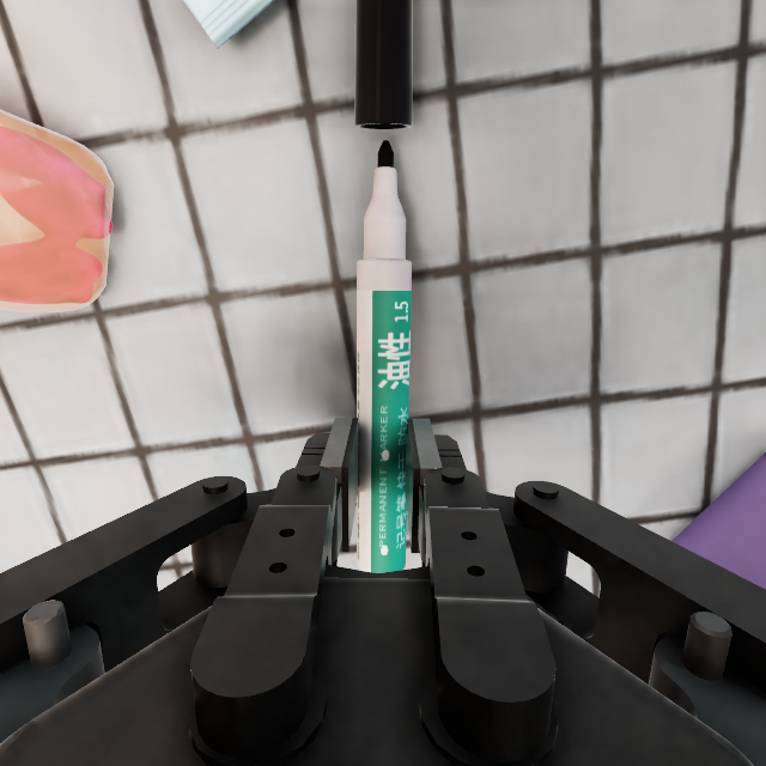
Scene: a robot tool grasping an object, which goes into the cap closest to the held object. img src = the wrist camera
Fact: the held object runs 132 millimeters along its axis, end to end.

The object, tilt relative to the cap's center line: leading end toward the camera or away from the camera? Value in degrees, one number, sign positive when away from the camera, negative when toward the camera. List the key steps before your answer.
If it were straight, the object would be seen about 86° from end-on
It's seen about 76° from end-on
Its tail end leans 86 - 76 = 10° toward the camera, so its leading end points away from the camera
So: 10
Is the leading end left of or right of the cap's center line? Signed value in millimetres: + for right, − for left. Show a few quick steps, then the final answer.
Leading end at [385, 141], cap at [383, 126]
Gap along the axis ≈ 3.3 mm
Pushed straight in, it lands at [385, 127]
Its miss has a component of 2.2 px right
Scale that way ≈ 3.79 px/mm
Offset = 2.2 / 3.79 = 0.6 mm
So: 0.6
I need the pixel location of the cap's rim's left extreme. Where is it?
[360, 126]
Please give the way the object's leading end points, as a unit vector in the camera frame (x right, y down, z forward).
[0.01, -0.99, -0.17]
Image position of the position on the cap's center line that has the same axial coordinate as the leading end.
[383, 140]
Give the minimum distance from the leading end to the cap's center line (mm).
2.7
